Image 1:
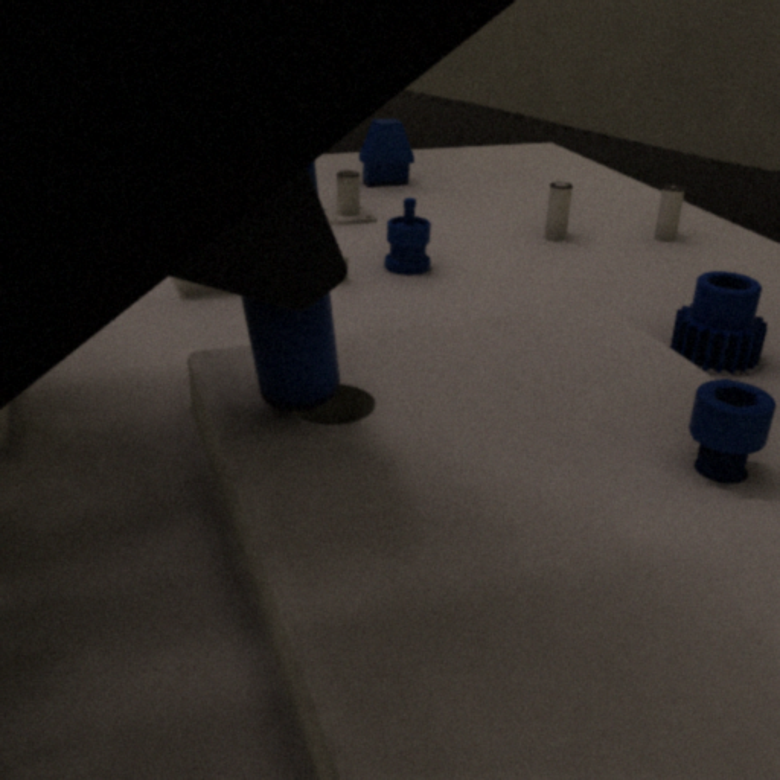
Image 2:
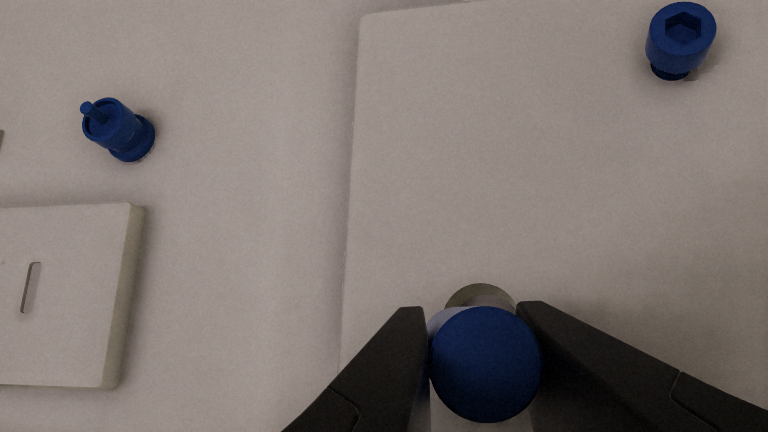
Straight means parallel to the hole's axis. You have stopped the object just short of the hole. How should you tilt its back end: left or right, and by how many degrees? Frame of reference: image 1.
Right, 6°
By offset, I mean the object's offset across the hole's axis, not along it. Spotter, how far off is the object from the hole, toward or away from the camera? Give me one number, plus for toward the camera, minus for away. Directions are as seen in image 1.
-3 mm
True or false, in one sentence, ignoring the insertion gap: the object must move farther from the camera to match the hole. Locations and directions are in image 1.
False, it must not move farther from the camera.
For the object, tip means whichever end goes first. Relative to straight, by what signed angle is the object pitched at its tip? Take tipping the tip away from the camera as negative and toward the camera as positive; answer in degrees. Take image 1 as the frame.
-14°
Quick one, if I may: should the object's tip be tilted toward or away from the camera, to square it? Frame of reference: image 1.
Toward
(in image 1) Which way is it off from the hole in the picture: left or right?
Left
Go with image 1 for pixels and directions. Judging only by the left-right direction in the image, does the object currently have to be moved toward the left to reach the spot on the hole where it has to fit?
No
